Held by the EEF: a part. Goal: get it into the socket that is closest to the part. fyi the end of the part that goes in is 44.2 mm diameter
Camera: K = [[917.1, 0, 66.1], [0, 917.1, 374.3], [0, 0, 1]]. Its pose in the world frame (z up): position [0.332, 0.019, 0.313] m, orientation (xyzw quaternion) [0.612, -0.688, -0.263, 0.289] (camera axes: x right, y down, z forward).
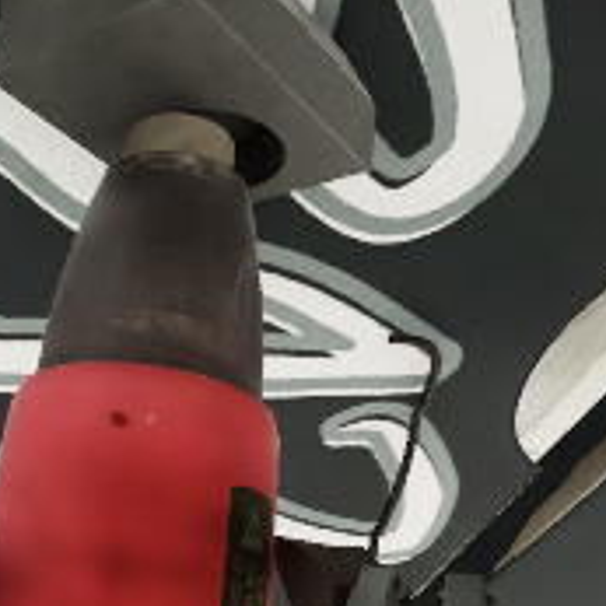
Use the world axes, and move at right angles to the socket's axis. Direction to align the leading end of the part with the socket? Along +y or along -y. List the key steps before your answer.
Move right ≈ 8.7 mm, along [-0.09, -0.97, 0.24]
Move farther from the camera ≈ 10.2 mm, along [-0.90, -0.02, -0.44]
y: 8.7 × -0.97 + 10.2 × -0.02 = -8.6 mm
Final answer: -y

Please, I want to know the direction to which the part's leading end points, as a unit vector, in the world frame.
[0.41, -0.26, -0.88]

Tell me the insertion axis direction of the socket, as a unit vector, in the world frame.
[0.43, -0.26, -0.87]

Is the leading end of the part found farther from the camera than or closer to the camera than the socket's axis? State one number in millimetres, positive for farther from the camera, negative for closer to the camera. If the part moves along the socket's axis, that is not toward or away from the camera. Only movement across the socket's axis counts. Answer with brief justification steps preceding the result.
Leading end at (180, 143), socket at (208, 153)
Gap along the axis ≈ 3.9 mm
Pushed straight in, it lands at (181, 132)
Its miss has a component of 18.6 px closer to the camera
Scale that way ≈ 1.82 px/mm
Offset = 18.6 / 1.82 = 10.2 mm
Final answer: -10.2

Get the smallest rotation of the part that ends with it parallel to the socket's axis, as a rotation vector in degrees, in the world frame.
[0, -1, 0]

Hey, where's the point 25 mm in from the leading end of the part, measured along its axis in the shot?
(170, 218)

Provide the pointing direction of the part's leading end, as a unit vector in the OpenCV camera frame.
[0.15, -0.94, 0.31]

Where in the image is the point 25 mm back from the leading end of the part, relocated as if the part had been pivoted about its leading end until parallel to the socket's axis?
(170, 219)
